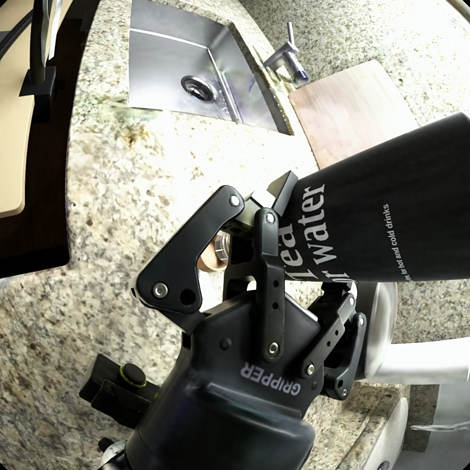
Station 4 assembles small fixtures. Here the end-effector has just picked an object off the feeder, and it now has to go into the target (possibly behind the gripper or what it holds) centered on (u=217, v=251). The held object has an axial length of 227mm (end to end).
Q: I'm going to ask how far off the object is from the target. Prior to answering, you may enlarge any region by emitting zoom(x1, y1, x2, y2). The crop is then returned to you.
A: zoom(180, 150, 370, 340)
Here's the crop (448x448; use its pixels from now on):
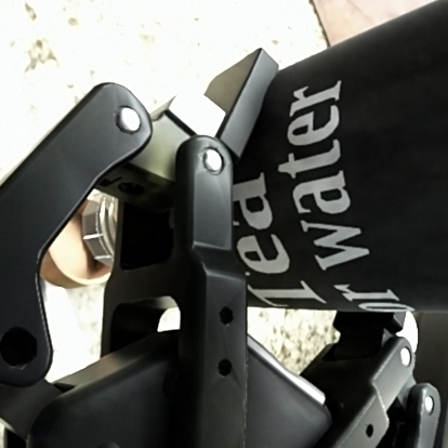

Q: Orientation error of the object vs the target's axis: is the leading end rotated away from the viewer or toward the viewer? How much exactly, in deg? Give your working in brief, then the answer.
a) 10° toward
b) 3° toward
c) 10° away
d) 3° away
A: If it were straight, the object would be seen about 38° from end-on
It's seen about 28° from end-on
Its rear end leans 38 - 28 = 10° toward the viewer, so its leading end points away from the viewer
Final answer: c

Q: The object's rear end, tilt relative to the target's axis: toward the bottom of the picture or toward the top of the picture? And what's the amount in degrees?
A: 4° down
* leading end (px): (122, 226)
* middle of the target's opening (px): (87, 238)
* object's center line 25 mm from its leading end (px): (149, 220)
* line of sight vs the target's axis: 34°
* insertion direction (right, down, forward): [-0.59, 0.24, 0.77]

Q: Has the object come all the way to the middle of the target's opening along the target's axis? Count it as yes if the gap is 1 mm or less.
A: no
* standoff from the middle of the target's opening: 29.6 mm
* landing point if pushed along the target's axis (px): (88, 237)
